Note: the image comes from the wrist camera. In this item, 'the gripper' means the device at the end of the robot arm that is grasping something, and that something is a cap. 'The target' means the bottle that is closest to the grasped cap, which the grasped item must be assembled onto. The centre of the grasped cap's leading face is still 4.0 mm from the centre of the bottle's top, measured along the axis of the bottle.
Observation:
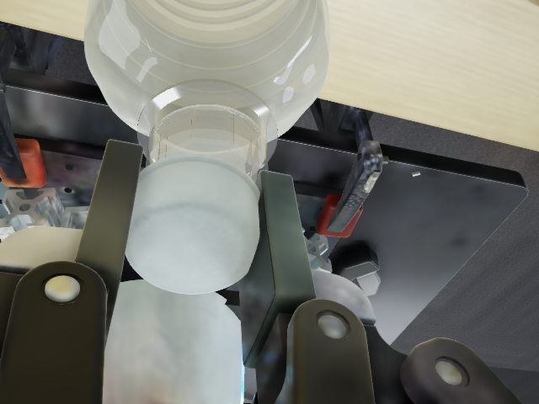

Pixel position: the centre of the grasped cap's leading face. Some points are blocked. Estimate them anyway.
[194, 210]

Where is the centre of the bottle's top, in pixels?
[207, 175]

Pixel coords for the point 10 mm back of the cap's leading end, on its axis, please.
[192, 242]

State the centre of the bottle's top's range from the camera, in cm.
11.6 cm

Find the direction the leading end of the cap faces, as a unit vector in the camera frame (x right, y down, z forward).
[-0.07, -0.61, 0.79]

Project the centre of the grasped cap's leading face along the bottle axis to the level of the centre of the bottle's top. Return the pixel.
[195, 196]

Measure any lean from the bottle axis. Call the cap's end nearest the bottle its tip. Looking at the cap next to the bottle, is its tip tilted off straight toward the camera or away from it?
Its tip is tilted off away from the camera.

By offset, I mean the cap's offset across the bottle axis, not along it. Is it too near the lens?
No

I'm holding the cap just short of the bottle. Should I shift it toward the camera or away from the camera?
I should shift it toward the camera.

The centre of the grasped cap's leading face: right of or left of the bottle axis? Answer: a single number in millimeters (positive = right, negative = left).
-2.4

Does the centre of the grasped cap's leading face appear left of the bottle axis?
Yes
